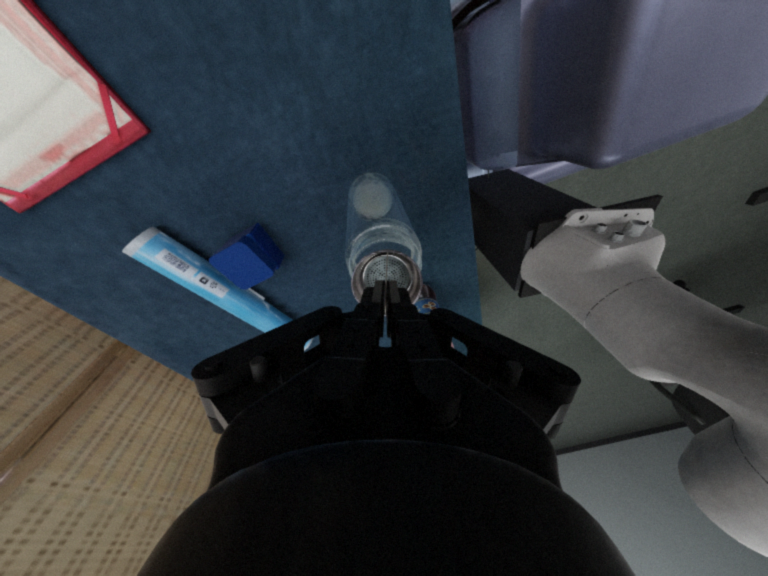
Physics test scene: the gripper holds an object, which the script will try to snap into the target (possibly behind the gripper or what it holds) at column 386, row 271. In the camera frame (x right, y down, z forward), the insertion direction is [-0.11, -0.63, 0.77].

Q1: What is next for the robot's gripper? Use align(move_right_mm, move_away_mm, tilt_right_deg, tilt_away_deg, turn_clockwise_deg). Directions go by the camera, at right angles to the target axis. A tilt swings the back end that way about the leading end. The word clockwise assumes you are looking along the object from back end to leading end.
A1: align(0.9, 0.1, 3, 17, 0)
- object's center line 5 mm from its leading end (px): (386, 280)
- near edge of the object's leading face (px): (381, 251)
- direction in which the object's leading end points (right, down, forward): [0.00, -0.38, 0.92]
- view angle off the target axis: 35°
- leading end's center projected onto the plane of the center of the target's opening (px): (385, 271)
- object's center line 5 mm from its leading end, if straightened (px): (387, 281)
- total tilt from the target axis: 18°
